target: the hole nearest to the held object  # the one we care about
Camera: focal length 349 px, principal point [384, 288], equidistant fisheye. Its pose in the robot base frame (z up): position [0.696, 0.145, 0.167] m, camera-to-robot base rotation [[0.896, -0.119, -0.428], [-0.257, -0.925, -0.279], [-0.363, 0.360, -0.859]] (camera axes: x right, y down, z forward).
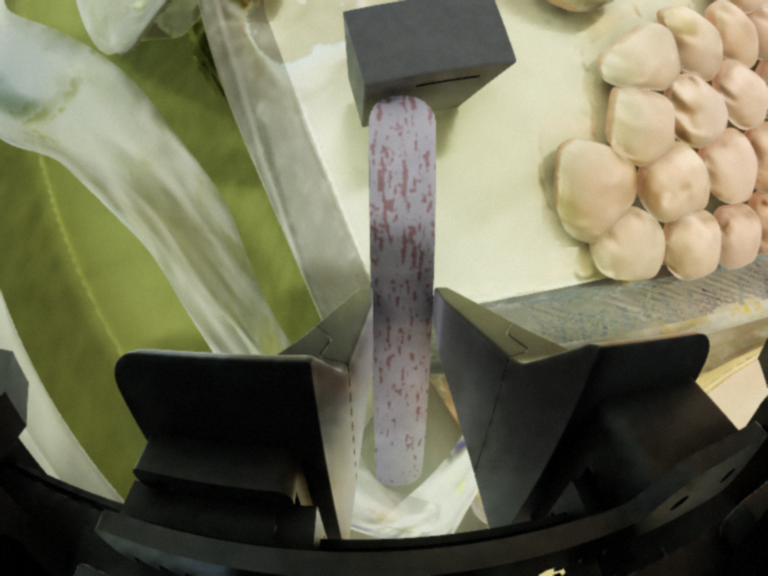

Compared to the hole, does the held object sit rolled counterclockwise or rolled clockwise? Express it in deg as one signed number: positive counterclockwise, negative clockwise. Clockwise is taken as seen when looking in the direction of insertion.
-2
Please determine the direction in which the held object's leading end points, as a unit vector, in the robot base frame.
[0.24, 0.97, -0.08]
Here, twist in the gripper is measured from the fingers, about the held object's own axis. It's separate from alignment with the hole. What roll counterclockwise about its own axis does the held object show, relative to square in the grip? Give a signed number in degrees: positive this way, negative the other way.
-4
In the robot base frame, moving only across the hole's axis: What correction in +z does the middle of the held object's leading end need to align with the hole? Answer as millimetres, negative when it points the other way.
-6.8
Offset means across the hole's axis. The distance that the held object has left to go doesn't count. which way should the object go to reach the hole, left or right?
right
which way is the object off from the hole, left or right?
left
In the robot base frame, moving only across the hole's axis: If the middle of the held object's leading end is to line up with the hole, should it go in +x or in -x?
+x
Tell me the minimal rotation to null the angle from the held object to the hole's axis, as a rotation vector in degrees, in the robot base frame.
[5, 0, 14]
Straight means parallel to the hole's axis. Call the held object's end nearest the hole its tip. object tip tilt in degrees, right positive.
14
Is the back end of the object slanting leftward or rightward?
It slants leftward.
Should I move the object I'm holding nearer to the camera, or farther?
I should move it farther.
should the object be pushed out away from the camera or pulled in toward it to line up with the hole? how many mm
pushed out away from the camera, 4.0 mm
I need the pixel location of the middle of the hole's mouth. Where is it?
[448, 80]
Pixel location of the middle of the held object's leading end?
[402, 95]
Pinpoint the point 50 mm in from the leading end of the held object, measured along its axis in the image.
[402, 259]
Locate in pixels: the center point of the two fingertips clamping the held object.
[398, 303]
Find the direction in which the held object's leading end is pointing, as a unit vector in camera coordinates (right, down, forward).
[-0.01, -0.95, -0.30]
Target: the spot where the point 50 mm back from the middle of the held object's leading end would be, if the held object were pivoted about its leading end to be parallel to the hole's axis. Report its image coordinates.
[443, 254]
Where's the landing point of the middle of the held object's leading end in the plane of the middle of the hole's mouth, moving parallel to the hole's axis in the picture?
[400, 89]
